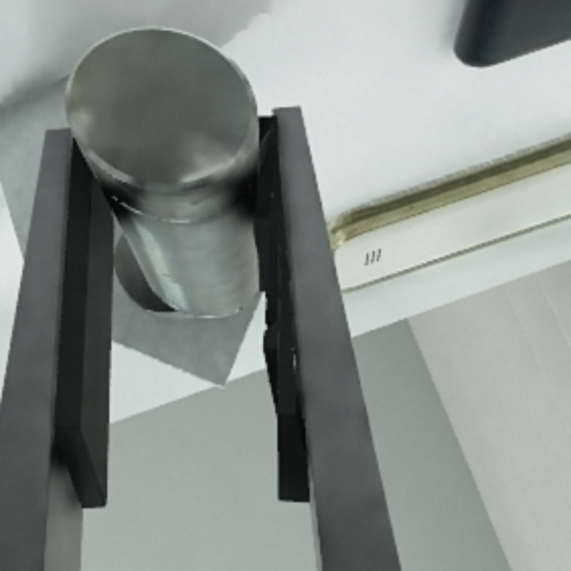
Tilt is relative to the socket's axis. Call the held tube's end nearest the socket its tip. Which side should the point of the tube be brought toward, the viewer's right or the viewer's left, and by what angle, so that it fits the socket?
The viewer's left, 13°
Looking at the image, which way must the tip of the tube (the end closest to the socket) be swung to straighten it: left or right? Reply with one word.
left
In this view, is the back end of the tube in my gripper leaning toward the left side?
Yes
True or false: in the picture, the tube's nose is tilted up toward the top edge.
False
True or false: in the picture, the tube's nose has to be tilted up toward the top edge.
True
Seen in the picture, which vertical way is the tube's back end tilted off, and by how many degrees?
Up, 17°
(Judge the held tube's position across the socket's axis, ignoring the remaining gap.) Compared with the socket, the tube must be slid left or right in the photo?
Left
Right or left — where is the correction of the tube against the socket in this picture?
Left
